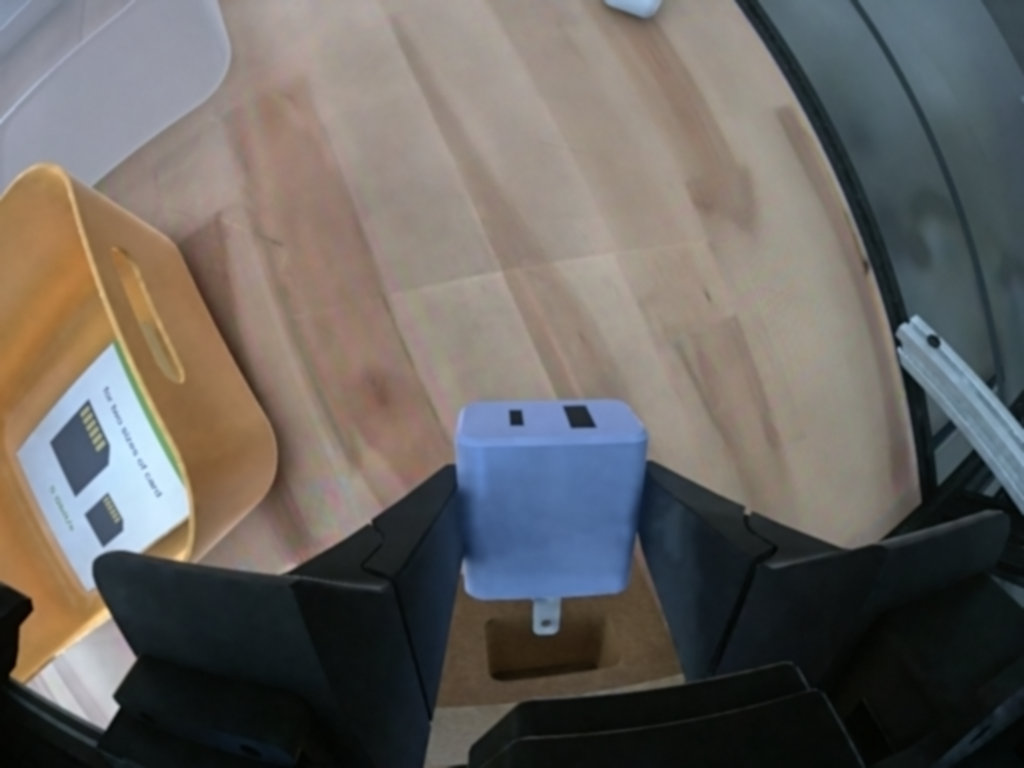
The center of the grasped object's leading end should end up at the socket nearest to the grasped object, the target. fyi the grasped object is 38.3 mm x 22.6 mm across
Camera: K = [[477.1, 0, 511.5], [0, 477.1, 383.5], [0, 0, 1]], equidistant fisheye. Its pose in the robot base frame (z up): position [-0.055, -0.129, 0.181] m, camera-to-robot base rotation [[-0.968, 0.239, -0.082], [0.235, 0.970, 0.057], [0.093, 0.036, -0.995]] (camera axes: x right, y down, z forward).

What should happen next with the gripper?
Tilt the grasped object's tail end 7 degrees closer to the camera, pivoting on its leading end. Roll it 4 degrees counterclockwise, as seen from its tail end. Shift the grasped object 2.6 mm right and 5.7 mm farther from the camera. Then guide it straight in.
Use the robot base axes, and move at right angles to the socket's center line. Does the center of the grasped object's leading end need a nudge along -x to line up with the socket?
yes
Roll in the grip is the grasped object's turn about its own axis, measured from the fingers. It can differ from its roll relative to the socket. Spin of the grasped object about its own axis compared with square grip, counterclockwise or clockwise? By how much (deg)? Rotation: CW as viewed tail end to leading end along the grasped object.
counterclockwise, 1 degree
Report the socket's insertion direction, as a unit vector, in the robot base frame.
[0.17, 0.91, -0.37]
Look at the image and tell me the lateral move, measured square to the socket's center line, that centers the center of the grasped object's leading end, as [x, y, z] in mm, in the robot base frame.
[-4.0, -1.2, -4.7]
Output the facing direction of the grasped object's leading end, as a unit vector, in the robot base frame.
[0.20, 0.94, -0.26]
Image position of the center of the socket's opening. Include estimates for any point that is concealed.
[551, 642]
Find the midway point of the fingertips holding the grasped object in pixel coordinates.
[545, 490]
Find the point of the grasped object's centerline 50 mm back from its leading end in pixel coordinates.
[549, 444]
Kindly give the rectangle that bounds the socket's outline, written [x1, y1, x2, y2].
[482, 604, 626, 682]
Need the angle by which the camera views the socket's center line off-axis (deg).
35 degrees
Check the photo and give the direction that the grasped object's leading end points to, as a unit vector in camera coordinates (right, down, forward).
[0.01, 0.95, 0.30]
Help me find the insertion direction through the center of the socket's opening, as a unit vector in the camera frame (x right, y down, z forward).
[0.02, 0.91, 0.41]
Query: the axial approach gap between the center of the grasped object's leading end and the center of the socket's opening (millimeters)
20.9 mm
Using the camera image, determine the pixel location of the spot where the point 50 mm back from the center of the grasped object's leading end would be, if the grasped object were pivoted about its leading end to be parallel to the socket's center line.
[548, 458]
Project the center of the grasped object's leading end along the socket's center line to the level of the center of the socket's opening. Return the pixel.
[541, 657]
